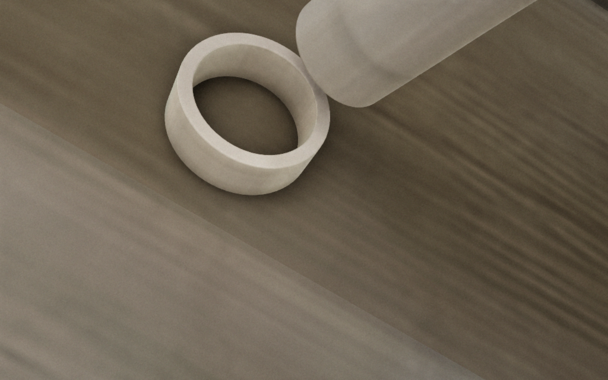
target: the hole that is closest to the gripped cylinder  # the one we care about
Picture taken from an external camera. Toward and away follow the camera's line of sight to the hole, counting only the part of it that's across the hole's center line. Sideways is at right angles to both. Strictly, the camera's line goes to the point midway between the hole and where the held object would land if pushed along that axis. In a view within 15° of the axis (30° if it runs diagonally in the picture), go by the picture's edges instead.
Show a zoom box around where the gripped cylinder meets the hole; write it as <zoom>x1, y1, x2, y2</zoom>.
<zoom>170, 0, 520, 350</zoom>
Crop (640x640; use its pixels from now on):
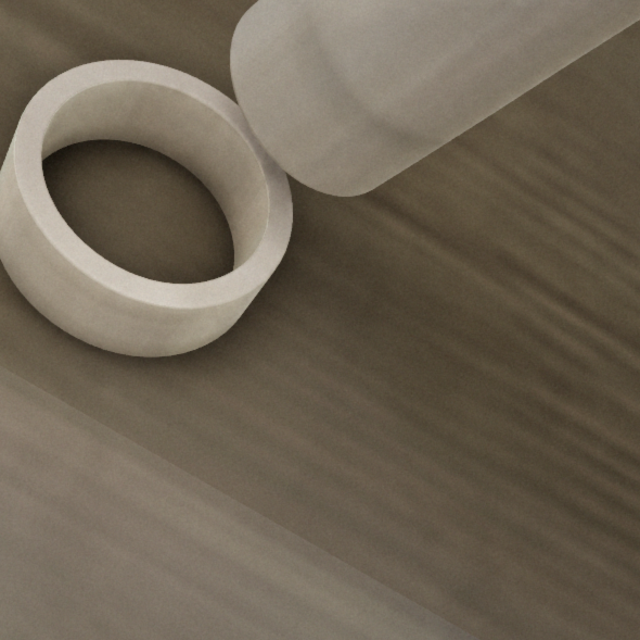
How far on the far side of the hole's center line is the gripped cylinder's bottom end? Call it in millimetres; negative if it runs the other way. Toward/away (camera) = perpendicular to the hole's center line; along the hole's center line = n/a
+15.5
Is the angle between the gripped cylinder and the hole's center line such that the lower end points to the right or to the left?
left
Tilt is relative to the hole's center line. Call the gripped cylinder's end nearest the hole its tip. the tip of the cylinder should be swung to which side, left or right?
right
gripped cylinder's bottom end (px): (313, 98)
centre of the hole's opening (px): (158, 178)
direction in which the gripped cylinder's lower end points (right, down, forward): [-0.60, 0.32, 0.74]
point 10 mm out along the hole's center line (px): (183, 134)
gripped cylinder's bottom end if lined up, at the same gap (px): (191, 120)
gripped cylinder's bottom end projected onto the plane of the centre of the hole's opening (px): (275, 154)
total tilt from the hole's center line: 16 degrees
